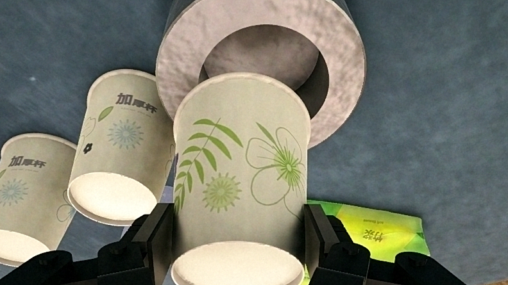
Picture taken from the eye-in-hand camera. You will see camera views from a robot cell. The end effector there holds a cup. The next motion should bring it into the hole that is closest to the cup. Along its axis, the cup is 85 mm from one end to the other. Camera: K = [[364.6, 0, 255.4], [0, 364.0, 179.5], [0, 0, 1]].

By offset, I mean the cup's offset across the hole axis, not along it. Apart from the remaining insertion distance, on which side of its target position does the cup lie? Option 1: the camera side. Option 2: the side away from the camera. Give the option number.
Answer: 2
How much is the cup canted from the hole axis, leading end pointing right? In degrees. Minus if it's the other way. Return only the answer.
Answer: 1
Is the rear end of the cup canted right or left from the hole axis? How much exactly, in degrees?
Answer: 1 deg left
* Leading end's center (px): [240, 131]
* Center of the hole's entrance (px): [261, 89]
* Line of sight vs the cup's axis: 41 deg
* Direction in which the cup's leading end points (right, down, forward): [-0.01, -0.75, 0.66]
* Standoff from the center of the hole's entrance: 25.1 mm
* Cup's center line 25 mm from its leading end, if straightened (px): [240, 165]
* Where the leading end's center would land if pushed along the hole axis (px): [240, 103]
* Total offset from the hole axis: 15.3 mm
